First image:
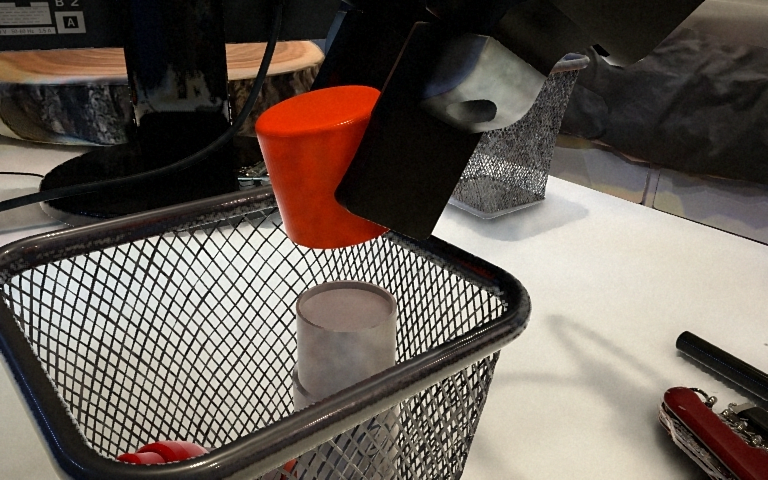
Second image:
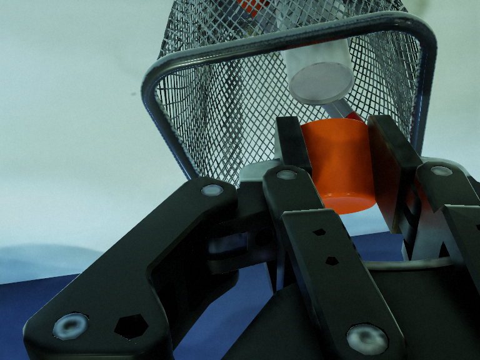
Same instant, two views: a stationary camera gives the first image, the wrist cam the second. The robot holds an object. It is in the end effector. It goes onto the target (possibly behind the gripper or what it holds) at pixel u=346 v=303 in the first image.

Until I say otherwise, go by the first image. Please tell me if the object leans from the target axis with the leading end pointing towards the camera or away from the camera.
Away
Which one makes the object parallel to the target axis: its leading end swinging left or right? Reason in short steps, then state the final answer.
Leading end at (346, 216)
20 mm back along its center line: (324, 131)
If it were straight, that would be at (346, 127)
The difference has a component of 21.7 px left
At about 4.89 px/mm, that's 21.7 / 4.89 = 4.4 mm
Its tail end leans asin(4.4 / 20) = 13° that way, so its leading end points right
So: Left
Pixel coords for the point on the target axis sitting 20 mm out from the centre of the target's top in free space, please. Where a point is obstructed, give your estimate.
(346, 225)
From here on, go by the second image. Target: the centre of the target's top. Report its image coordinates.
(321, 85)
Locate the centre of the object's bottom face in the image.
(328, 134)
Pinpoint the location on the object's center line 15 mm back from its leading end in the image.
(332, 176)
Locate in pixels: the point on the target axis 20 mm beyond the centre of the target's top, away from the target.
(329, 129)
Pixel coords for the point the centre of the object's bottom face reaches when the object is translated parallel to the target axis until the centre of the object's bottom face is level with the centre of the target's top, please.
(320, 84)
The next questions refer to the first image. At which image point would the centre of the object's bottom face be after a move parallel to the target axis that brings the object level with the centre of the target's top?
(346, 302)
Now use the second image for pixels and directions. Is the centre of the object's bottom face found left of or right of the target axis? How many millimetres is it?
0.5 mm left
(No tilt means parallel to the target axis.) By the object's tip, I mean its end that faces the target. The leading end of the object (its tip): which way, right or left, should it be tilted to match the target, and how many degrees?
Left, 4°
